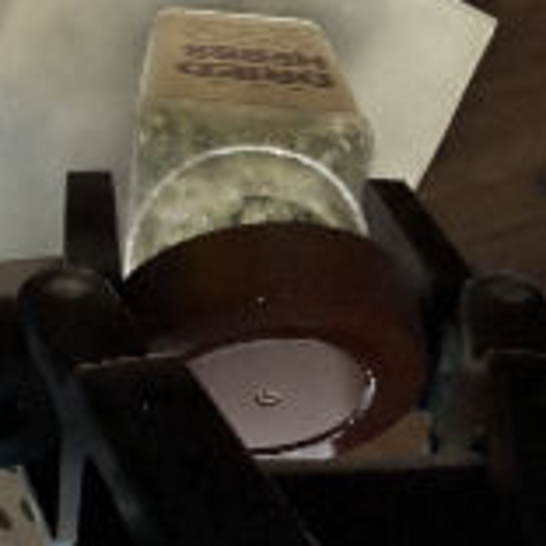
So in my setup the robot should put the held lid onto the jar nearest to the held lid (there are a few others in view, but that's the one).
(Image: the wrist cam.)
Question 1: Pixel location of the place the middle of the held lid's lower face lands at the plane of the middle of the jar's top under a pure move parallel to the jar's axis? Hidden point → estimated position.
[255, 285]

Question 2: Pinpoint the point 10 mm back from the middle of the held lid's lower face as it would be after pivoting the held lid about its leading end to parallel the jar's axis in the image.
[262, 361]

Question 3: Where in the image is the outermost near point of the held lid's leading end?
[251, 220]

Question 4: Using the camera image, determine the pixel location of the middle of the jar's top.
[252, 291]

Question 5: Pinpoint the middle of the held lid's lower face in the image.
[259, 324]

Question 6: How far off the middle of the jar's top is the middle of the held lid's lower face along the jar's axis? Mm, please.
12.0 mm

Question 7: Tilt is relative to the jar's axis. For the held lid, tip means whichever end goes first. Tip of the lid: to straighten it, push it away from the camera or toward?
Away

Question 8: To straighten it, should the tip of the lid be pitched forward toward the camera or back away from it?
The tip should be pitched back away from the camera.

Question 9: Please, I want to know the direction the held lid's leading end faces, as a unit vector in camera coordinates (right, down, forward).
[0.03, -0.70, 0.71]

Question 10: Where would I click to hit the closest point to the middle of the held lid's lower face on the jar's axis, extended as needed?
[255, 331]

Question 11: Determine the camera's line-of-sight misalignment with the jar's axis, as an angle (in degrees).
28°

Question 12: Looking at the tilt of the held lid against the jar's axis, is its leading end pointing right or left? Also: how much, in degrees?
Left, 1°

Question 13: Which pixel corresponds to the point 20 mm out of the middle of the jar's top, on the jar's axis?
[258, 360]
